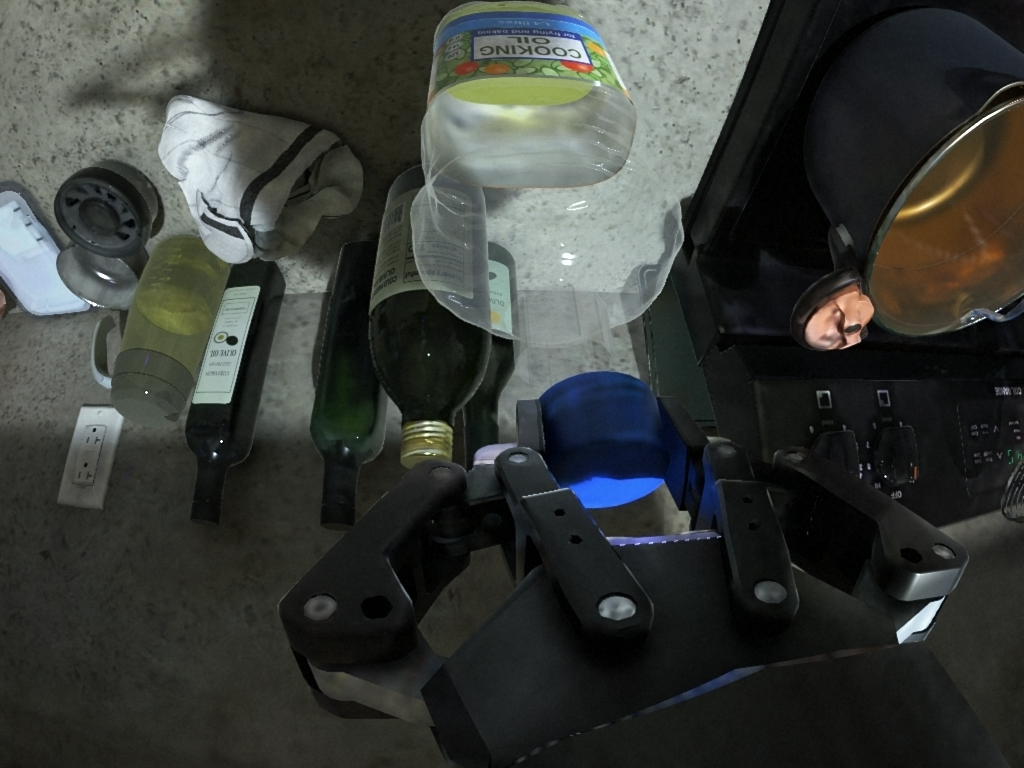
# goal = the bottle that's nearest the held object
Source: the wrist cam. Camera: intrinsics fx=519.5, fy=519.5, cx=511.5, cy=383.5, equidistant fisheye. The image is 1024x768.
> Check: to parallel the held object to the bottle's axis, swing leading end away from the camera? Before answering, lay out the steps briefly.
If it were straight, the held object would be seen about 65° from end-on
It's seen about 53° from end-on
Its tail end leans 65 - 53 = 12° towards the camera, so its leading end points away from the camera
Answer: no
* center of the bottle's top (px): (564, 364)
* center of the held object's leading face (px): (594, 411)
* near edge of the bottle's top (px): (559, 335)
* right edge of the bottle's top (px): (615, 357)
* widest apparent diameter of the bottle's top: 101 px
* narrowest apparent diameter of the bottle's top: 52 px
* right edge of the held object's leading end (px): (655, 402)
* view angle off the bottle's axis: 59°
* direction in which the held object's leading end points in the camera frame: [-0.02, -0.76, 0.65]
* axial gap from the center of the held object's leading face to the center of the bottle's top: 19.9 mm
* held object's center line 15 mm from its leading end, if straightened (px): (600, 452)
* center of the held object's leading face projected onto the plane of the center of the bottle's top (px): (587, 360)
